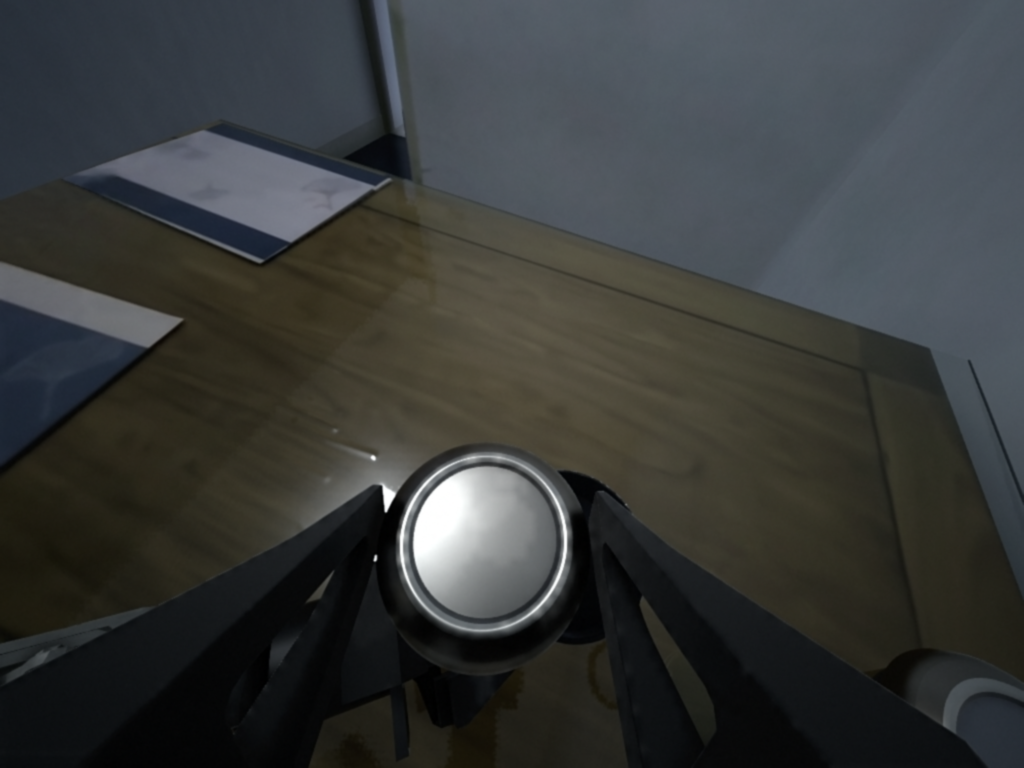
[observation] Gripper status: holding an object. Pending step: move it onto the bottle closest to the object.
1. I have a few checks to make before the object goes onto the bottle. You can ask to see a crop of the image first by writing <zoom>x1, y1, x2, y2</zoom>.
<zoom>230, 258, 740, 768</zoom>
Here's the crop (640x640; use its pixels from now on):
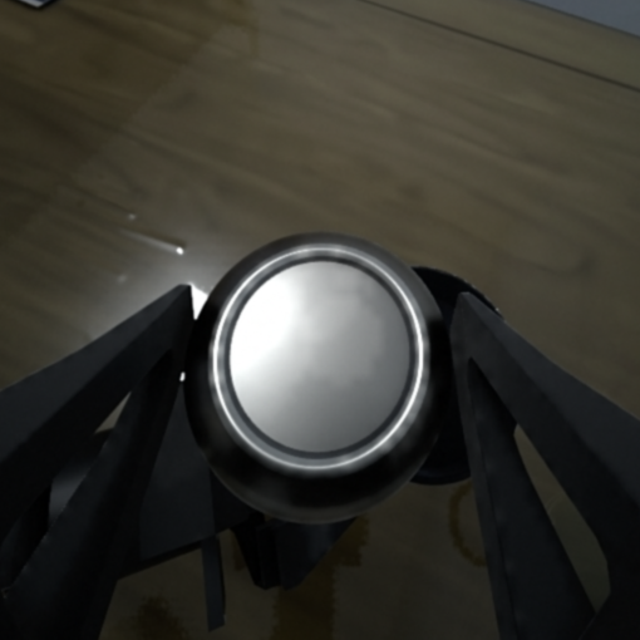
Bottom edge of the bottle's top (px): [435, 487]
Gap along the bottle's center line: 20.1 mm
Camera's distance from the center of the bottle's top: 14.5 cm
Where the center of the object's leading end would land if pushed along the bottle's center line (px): [320, 372]
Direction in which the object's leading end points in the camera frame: [-0.06, 0.59, 0.81]
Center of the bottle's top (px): [424, 360]
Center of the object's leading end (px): [320, 357]
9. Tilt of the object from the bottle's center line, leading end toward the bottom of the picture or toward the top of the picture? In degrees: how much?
0°
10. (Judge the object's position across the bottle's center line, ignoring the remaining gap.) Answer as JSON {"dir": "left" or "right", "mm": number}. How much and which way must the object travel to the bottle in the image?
{"dir": "right", "mm": 30.6}
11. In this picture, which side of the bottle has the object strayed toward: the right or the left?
It has strayed toward the left.
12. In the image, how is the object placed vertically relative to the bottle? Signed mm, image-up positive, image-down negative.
-3.5 mm
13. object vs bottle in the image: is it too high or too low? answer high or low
low
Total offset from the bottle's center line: 30.8 mm
